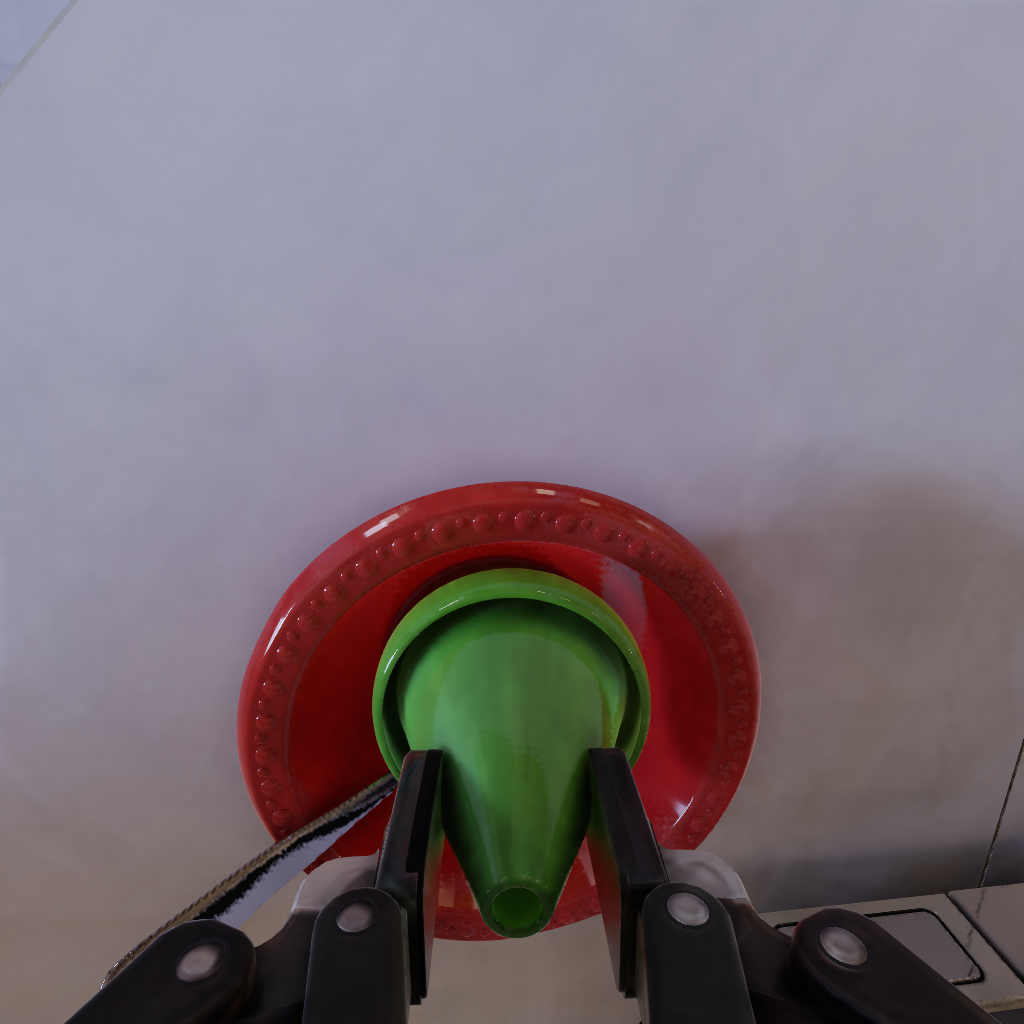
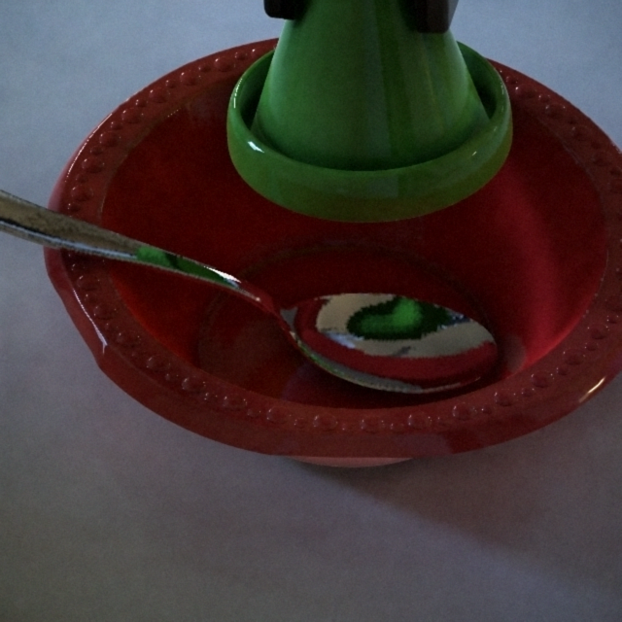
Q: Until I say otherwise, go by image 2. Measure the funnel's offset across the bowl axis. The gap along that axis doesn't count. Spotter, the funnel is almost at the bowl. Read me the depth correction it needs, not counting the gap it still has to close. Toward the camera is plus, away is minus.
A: +22.0 mm
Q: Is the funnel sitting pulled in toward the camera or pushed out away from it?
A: Pushed out away from the camera, 22.0 mm.
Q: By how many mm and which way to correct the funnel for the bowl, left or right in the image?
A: 2.7 mm left
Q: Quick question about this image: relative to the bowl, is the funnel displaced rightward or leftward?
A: It's displaced rightward.
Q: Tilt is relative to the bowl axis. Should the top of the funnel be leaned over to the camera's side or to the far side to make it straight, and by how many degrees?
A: To the camera's side, 5 degrees.
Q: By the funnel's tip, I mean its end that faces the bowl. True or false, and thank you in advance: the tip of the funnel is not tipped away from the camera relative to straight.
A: True
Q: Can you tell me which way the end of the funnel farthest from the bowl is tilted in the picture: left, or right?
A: Left
